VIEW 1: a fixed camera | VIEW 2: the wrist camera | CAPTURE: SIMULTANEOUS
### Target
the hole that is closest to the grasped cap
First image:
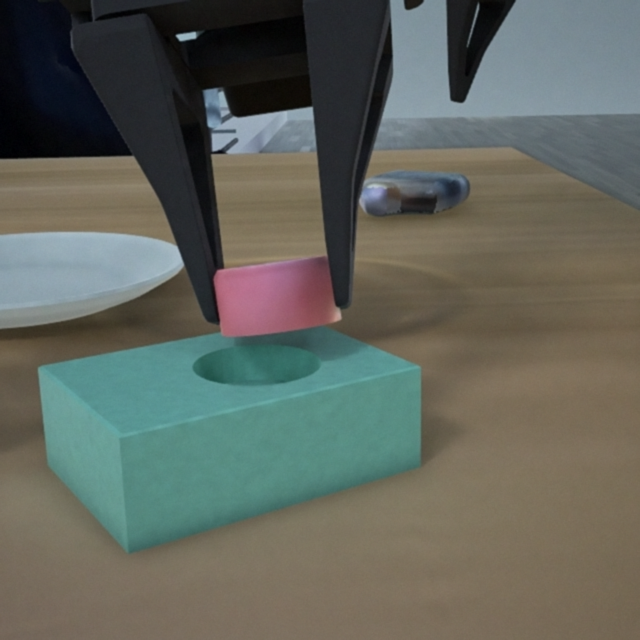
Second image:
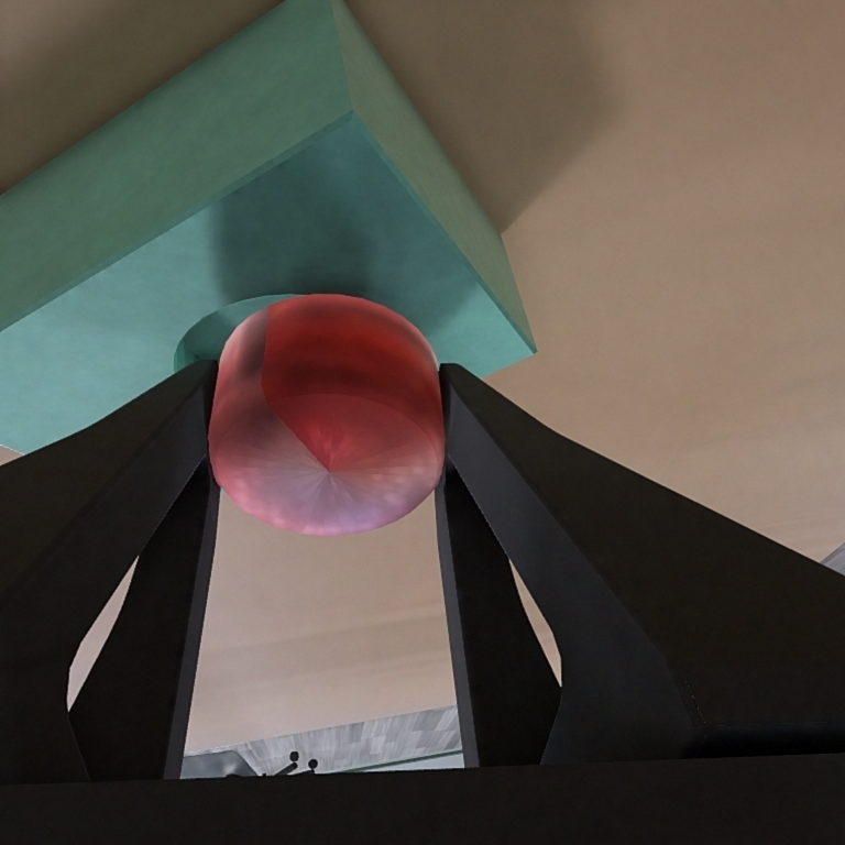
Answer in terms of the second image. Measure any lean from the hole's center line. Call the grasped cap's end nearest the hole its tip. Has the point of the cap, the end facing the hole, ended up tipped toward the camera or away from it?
Away from it

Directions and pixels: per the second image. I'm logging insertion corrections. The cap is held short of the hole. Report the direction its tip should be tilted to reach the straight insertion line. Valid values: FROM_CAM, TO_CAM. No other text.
TO_CAM

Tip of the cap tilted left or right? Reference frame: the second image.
Right

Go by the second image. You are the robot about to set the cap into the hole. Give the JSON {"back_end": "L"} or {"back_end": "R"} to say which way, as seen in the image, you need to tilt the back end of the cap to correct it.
{"back_end": "R"}

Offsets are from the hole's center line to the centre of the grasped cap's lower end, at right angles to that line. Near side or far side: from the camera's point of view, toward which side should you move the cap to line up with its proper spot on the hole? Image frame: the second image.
Far side

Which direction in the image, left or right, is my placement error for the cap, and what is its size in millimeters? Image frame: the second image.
Right, 6.6 mm
